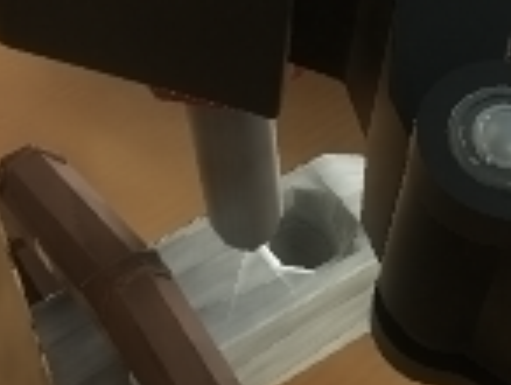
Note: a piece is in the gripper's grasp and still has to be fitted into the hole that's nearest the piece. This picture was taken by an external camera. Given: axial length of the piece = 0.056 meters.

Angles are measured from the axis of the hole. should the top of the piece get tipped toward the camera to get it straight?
no
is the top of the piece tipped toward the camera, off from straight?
yes
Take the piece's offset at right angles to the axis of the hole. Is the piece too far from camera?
No
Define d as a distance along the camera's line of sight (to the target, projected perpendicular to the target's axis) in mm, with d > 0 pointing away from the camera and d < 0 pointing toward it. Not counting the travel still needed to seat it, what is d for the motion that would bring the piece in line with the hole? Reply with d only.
3
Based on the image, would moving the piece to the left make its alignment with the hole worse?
Yes
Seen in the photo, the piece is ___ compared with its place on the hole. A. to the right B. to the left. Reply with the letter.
B
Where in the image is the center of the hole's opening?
(303, 229)
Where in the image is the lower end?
(249, 240)
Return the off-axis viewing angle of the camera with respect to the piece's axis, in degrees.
32
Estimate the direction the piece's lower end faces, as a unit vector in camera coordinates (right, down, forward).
[-0.06, 0.49, 0.87]
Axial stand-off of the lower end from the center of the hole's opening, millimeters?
3 mm
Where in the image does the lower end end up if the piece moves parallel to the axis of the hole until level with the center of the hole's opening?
(250, 259)
